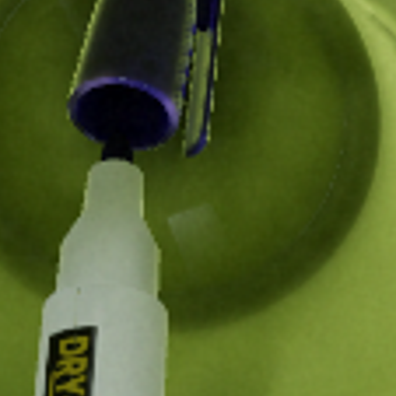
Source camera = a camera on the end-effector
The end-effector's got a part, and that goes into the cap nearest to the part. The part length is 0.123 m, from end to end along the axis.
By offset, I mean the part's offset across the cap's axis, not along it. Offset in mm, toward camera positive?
-2 mm
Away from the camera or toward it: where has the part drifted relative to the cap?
Away from it
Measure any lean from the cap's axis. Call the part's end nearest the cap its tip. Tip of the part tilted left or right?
Left
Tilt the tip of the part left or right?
Right
